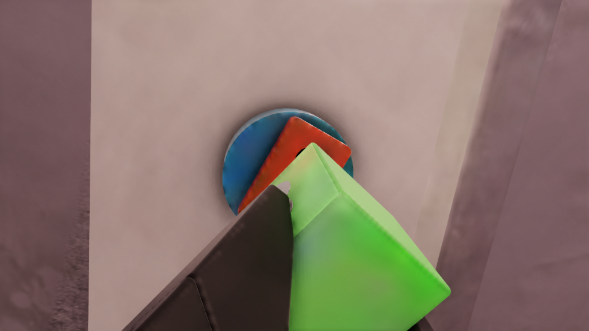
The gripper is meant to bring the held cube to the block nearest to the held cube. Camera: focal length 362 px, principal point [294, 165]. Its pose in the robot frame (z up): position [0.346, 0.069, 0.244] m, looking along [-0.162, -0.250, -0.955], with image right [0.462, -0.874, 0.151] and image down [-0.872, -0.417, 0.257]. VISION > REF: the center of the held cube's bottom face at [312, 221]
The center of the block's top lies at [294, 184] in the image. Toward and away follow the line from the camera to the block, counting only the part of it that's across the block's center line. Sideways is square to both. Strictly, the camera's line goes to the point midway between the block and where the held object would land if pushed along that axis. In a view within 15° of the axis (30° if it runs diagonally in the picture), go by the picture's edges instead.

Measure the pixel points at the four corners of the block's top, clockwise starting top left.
[294, 115], [354, 150], [295, 247], [234, 218]
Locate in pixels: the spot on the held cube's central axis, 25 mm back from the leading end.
[335, 294]
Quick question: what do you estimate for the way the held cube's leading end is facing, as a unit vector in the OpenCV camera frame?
[-0.10, -0.32, 0.94]
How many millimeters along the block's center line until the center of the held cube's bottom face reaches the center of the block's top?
51.5 mm
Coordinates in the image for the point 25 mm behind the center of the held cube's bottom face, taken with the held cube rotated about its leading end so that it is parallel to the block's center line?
[342, 284]
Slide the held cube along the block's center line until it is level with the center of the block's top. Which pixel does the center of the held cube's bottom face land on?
[284, 164]
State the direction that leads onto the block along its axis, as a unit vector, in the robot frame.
[0.00, 0.00, -1.00]
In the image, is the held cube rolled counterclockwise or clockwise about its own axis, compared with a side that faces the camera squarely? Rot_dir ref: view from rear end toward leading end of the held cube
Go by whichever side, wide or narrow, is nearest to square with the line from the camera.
Counterclockwise
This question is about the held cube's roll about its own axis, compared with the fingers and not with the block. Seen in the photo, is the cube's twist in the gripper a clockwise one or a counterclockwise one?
It's a clockwise twist.
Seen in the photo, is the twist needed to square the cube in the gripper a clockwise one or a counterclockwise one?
It's a counterclockwise twist.
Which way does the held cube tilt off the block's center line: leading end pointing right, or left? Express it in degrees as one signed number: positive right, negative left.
4.1
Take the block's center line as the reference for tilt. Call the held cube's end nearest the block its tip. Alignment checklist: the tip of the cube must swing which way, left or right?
left
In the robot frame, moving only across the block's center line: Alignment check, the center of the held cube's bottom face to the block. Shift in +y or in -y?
-y
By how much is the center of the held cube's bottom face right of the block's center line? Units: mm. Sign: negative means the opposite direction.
-0.3
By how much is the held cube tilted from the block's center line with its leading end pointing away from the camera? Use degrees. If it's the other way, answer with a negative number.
-2.4
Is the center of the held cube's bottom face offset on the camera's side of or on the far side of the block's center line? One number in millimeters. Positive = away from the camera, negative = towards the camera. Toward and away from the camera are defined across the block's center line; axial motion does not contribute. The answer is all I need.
-8.9
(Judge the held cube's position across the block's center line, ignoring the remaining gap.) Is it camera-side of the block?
Yes.
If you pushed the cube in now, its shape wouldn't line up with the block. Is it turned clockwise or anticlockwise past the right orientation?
It's turned clockwise past it.
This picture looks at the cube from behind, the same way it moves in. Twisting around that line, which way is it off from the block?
Clockwise.
